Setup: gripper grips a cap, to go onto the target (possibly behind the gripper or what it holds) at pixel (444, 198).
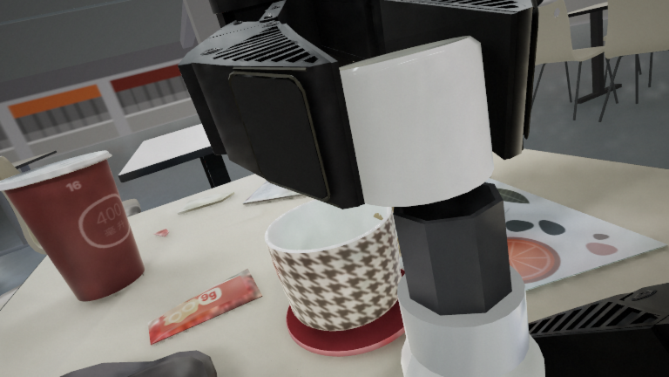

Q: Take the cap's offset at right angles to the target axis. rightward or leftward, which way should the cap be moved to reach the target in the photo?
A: rightward

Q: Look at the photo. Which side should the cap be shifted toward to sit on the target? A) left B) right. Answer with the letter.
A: B

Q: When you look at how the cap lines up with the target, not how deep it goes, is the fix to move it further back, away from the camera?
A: Yes

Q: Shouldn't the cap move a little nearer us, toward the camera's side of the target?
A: No

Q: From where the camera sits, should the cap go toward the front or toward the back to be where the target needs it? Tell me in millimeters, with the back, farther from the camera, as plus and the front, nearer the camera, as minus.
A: +3.7 mm
